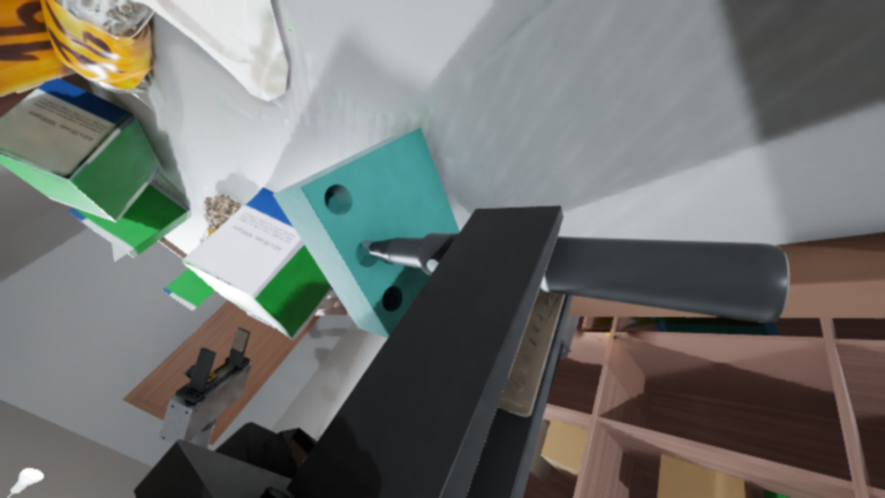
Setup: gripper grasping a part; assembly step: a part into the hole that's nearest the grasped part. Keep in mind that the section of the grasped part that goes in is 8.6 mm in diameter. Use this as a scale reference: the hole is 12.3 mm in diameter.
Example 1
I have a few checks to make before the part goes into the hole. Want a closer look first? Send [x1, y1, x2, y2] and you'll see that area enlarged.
[320, 190, 440, 310]
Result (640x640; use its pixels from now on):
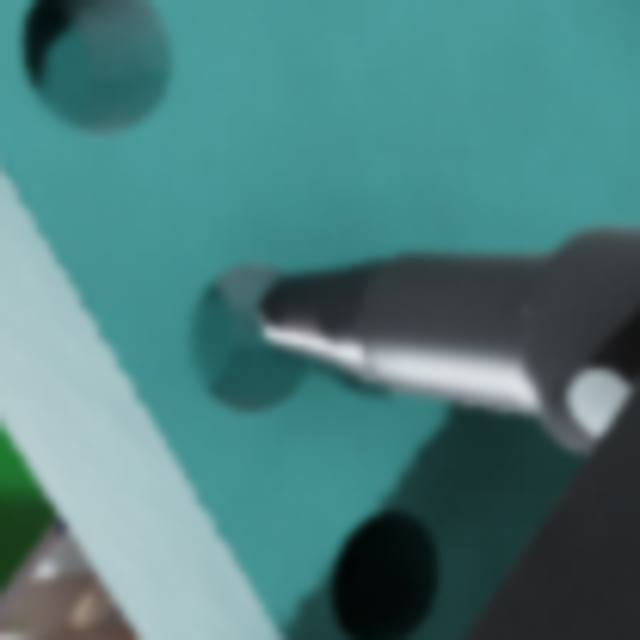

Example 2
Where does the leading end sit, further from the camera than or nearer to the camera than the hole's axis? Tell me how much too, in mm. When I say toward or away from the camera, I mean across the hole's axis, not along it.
0.4 mm further

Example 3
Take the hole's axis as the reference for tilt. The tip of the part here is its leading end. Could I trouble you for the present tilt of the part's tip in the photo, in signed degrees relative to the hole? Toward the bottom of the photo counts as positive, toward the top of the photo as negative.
-2°

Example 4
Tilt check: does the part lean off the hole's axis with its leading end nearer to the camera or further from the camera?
nearer

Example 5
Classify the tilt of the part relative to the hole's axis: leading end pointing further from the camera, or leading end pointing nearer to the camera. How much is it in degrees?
4 degrees nearer

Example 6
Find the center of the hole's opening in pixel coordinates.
(254, 337)

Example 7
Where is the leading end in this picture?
(263, 309)

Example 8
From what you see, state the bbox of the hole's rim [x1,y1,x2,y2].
[189, 263, 315, 412]

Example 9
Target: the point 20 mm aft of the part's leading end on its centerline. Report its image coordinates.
(435, 323)

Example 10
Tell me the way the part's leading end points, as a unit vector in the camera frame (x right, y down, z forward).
[-0.79, -0.06, 0.61]

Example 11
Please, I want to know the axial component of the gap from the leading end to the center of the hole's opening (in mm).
0.5

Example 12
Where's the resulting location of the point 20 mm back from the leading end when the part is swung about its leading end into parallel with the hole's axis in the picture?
(423, 314)

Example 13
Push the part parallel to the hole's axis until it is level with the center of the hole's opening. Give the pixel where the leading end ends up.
(260, 308)

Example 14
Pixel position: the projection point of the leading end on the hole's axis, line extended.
(258, 337)
